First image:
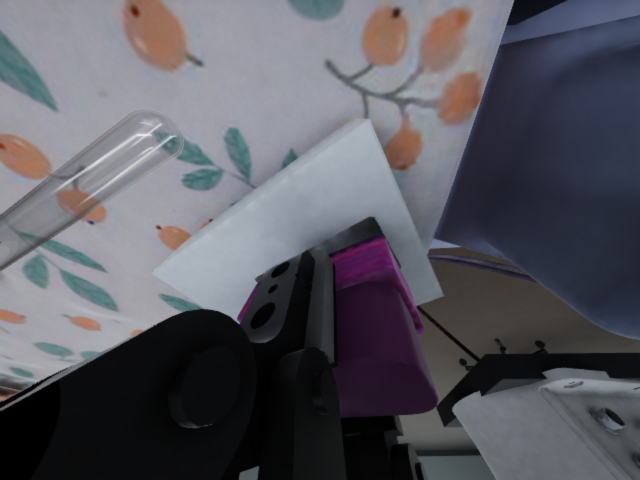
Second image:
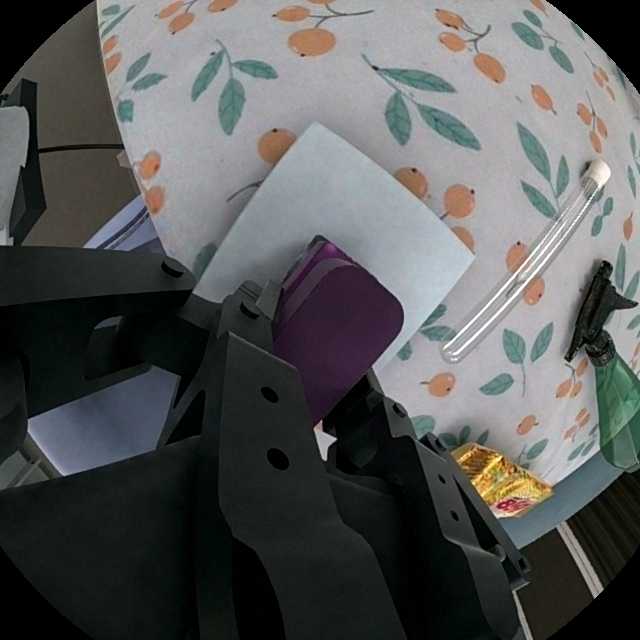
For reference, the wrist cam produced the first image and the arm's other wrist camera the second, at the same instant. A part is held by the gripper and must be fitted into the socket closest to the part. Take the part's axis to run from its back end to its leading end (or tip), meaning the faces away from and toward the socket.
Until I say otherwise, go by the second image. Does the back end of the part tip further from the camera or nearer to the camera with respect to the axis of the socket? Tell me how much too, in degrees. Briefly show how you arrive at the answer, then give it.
Leading end at (303, 322)
30 mm back along its center line: (309, 352)
If it were straight, that would be at (297, 353)
The difference has a component of 3.5 px nearer to the camera
At about 2.8 px/mm, that's 3.5 / 2.8 = 1.2 mm
Its back end leans asin(1.2 / 30) = 2° that way, so its leading end points further from the camera
Answer: 2° nearer

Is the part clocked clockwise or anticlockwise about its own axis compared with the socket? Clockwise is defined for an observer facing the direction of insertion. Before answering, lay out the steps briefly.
Across its leading end, its midline runs from (260, 376) to (350, 263)
Matched to the socket, that would run from (262, 377) to (348, 261)
So it's rolled about 2° clockwise
Answer: clockwise

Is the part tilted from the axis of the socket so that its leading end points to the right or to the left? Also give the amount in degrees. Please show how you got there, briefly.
Leading end at (303, 322)
30 mm back along its center line: (309, 352)
If it were straight, that would be at (297, 353)
The difference has a component of 12.3 px to the right
At about 3.13 px/mm, that's 12.3 / 3.13 = 3.9 mm
Its back end leans asin(3.9 / 30) = 7° that way, so its leading end points to the left
Answer: 7° left

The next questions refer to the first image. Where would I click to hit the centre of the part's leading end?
(327, 287)

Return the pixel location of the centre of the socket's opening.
(326, 274)

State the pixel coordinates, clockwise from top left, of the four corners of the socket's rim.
(253, 279), (373, 214), (402, 269), (294, 314)

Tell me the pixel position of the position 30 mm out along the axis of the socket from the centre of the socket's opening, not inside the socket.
(329, 331)

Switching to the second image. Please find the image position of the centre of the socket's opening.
(304, 314)

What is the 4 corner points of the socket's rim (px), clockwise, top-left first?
(317, 232), (380, 281), (294, 383), (236, 345)

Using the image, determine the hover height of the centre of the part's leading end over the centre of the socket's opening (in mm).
9.3

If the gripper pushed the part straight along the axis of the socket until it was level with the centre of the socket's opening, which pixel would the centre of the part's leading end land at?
(304, 315)

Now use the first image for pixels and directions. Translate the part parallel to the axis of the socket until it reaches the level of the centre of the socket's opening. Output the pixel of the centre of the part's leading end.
(327, 273)
